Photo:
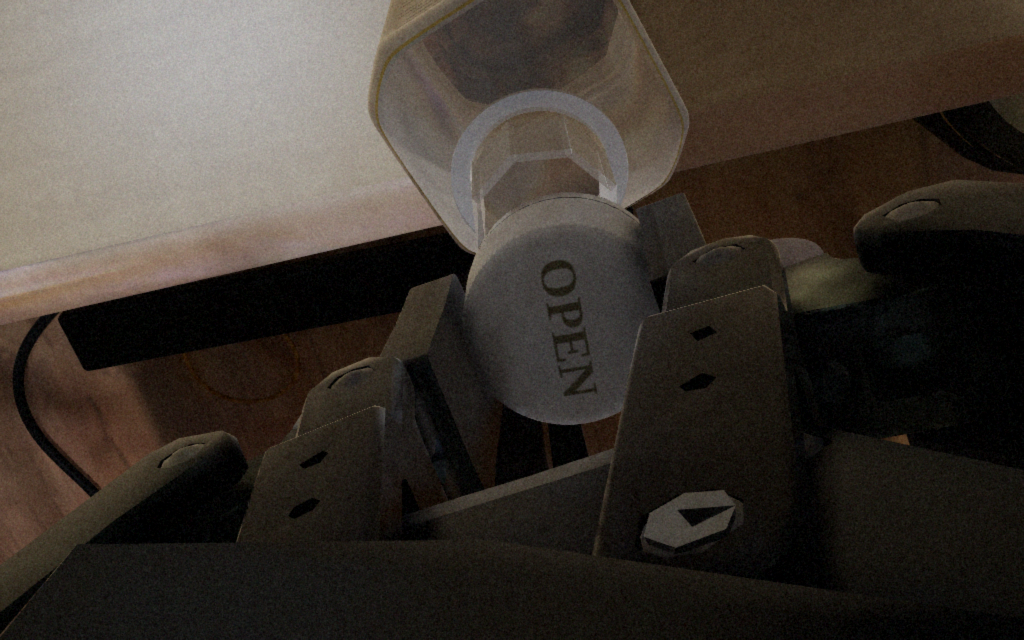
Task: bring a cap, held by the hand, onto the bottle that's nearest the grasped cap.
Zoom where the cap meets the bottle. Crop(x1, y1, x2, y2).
crop(370, 100, 760, 490)
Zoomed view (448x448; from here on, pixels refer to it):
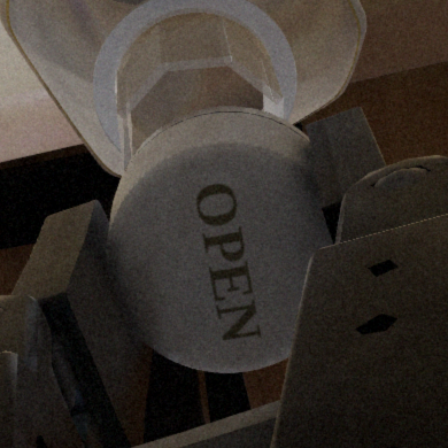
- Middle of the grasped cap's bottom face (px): [226, 217]
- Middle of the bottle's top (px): [201, 137]
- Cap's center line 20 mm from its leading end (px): [227, 263]
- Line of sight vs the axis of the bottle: 24°
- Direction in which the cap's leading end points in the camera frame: [0.05, -0.30, 0.95]
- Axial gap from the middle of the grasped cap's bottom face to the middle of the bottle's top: 15.5 mm
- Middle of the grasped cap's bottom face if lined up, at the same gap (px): [208, 184]
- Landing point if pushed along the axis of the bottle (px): [218, 169]
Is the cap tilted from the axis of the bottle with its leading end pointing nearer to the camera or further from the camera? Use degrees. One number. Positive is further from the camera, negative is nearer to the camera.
12
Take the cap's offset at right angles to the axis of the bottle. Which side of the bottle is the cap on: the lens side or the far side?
the far side
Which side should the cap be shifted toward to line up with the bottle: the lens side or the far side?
the lens side
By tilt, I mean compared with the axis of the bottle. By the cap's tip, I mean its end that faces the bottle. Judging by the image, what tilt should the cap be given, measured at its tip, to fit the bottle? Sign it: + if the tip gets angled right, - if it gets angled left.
-3°
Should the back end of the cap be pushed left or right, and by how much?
Right, 3°
